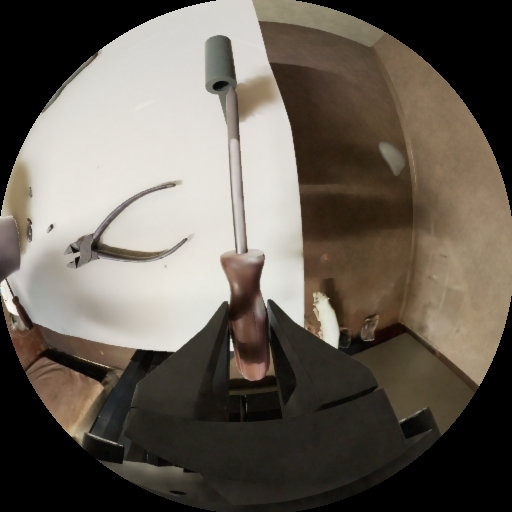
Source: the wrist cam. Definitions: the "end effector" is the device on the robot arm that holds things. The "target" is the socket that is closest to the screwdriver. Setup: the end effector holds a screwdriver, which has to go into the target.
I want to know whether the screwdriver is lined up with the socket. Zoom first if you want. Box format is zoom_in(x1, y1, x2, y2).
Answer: zoom_in(190, 40, 290, 140)
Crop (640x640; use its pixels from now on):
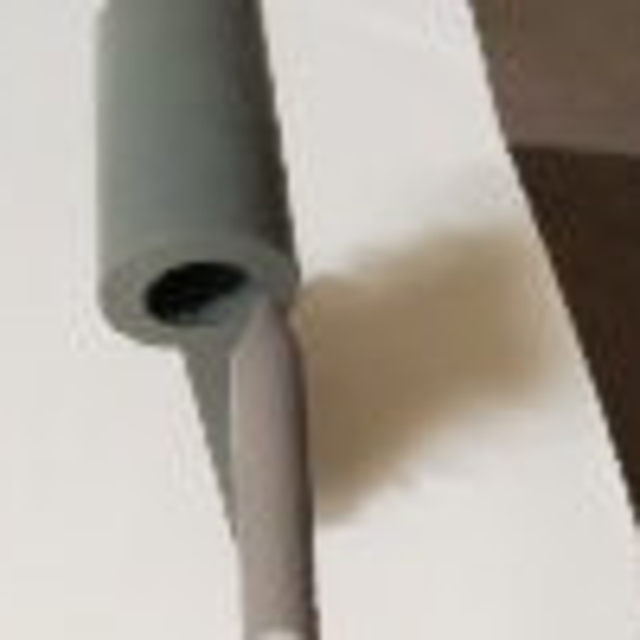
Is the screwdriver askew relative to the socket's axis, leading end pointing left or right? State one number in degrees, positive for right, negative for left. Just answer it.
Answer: 3
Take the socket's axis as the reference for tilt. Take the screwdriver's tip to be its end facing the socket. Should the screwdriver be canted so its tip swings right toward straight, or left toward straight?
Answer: Left
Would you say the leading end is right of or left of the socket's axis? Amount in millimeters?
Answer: 5.8 mm right
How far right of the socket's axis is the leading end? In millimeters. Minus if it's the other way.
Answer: 5.8
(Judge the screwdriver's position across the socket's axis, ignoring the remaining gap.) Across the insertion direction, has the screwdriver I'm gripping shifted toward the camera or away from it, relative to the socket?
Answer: It has shifted away from the camera.
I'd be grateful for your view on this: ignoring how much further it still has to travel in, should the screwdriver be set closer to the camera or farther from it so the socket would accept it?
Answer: closer
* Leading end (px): (266, 299)
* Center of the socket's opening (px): (200, 295)
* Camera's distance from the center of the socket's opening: 11.9 cm
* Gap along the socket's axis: 0.1 mm
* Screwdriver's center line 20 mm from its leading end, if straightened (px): (285, 458)
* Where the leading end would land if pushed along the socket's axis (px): (266, 298)
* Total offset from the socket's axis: 6.1 mm
